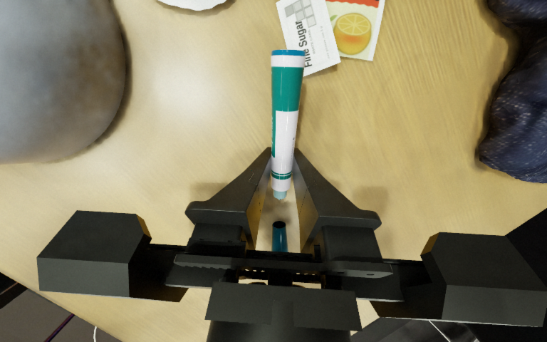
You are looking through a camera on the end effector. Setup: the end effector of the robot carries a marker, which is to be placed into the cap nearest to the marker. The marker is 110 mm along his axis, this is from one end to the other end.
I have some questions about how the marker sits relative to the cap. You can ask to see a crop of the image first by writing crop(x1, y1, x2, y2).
crop(230, 170, 330, 270)
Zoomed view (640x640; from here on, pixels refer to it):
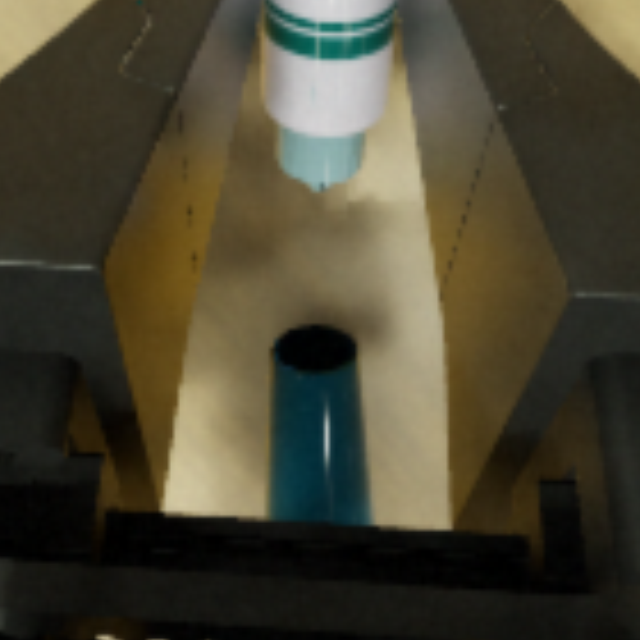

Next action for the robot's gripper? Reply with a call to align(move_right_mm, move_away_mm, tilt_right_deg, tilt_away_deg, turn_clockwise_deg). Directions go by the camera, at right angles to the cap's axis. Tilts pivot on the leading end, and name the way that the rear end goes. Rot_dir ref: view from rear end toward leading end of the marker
align(-1.4, 6.3, -4, 15, 0)

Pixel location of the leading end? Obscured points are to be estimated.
(318, 188)

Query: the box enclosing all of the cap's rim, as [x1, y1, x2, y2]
[274, 326, 353, 372]

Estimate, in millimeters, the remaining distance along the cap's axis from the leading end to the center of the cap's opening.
30.0 mm

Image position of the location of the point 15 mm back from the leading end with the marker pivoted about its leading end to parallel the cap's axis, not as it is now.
(315, 88)

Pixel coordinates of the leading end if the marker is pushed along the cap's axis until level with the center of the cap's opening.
(324, 372)
